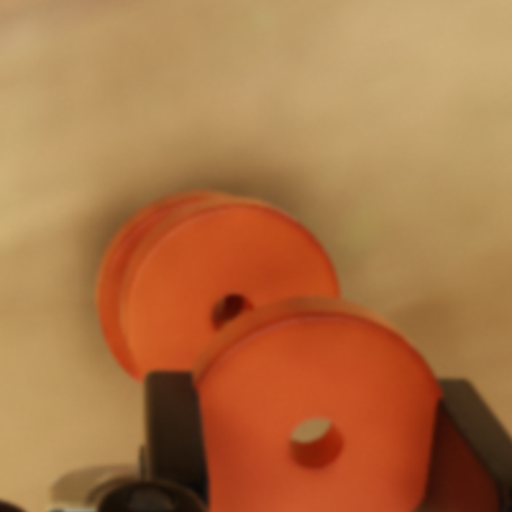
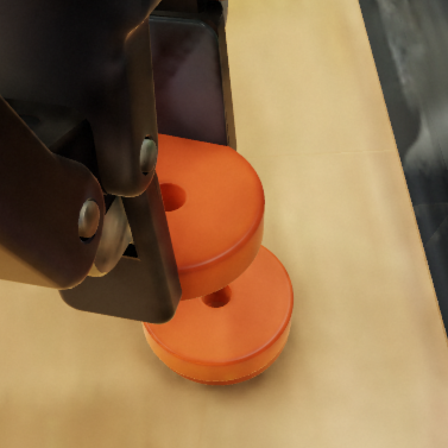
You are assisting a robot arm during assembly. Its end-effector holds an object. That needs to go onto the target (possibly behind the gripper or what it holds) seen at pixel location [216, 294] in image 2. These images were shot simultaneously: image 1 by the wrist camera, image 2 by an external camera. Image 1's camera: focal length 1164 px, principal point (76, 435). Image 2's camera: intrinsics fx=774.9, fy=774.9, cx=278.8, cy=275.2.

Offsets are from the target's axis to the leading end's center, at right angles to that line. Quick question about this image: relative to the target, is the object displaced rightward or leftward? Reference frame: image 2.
It's displaced leftward.
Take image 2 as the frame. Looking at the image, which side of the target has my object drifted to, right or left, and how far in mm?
Left, 9 mm
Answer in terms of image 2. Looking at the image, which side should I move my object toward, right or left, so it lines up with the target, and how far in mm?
Right, 9 mm
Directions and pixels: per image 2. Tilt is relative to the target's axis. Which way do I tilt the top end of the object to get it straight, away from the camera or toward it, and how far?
Toward the camera, 5 degrees
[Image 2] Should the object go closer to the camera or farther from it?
Farther
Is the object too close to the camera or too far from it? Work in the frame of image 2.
Too close
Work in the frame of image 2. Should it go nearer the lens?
No
